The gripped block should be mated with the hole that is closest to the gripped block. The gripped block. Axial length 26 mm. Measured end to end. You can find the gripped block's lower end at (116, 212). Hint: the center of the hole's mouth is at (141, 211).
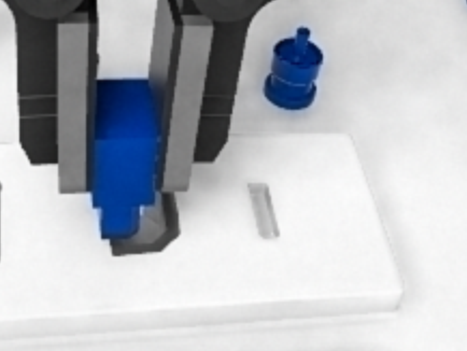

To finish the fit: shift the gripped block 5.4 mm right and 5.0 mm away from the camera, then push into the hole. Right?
Not yet. Swing the gripped block's back end 8 degrees toward the camera, pivoting on its bottom. Then make that move, and push it straight in.
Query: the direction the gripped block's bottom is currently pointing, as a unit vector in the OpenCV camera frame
[-0.20, 0.69, 0.70]
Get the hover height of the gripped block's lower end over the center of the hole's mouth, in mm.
5.1
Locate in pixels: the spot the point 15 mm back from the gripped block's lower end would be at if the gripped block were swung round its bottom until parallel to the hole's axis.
(117, 161)
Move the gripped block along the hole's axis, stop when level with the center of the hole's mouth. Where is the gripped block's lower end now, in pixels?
(116, 228)
